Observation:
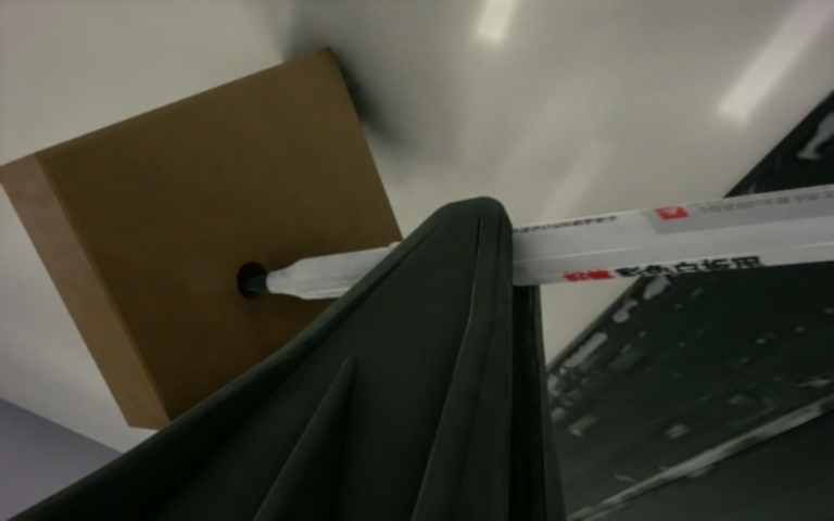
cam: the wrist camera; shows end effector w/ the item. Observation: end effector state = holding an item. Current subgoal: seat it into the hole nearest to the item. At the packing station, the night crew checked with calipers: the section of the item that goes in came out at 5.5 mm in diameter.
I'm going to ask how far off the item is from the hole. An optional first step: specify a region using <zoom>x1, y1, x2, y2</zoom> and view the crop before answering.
<zoom>190, 170, 390, 370</zoom>
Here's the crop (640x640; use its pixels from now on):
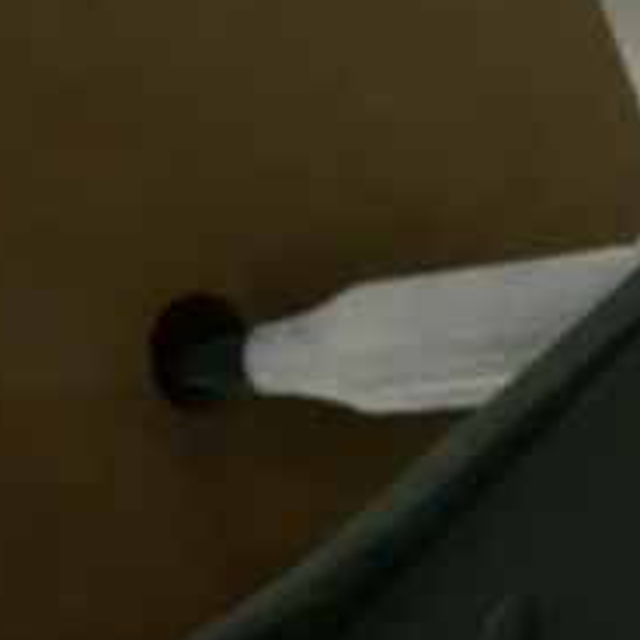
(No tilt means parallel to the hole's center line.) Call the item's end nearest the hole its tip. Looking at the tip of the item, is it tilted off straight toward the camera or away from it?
Toward
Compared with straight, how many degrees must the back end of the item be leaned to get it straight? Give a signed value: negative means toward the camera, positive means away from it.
-15°
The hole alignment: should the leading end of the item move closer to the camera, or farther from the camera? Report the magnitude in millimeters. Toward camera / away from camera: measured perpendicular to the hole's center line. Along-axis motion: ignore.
farther, 2.7 mm
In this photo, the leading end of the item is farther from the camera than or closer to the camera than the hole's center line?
closer
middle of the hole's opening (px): (201, 354)
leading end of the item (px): (179, 368)
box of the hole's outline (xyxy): [149, 292, 252, 417]
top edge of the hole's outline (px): (196, 291)
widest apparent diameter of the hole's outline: 126 px
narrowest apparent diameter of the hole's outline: 102 px
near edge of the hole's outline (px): (149, 359)
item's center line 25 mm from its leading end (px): (506, 333)
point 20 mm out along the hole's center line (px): (403, 335)
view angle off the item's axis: 51°
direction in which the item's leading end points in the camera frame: [-0.89, 0.10, 0.45]
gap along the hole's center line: 1.1 mm
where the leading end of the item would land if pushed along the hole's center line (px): (168, 369)
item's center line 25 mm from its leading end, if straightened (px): (439, 345)
